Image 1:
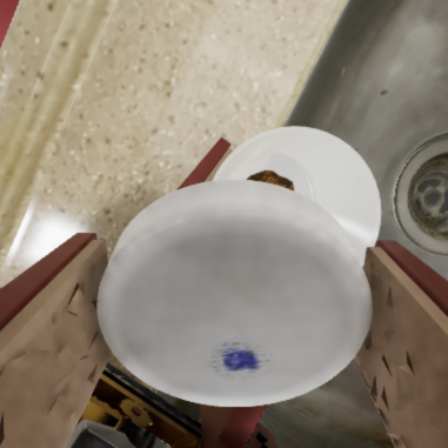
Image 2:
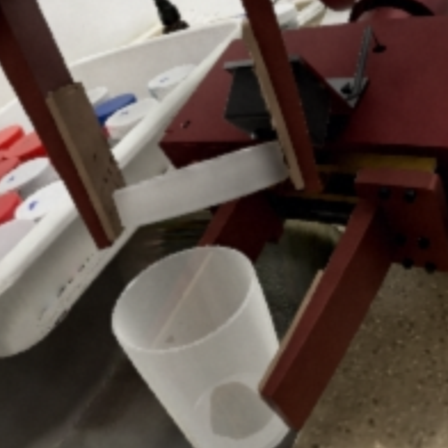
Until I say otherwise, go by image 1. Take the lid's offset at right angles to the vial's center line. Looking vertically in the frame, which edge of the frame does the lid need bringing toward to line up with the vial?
The top edge

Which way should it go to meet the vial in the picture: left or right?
Right

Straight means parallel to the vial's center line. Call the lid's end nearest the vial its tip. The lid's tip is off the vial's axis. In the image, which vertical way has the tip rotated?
Up

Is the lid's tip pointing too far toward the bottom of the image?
No
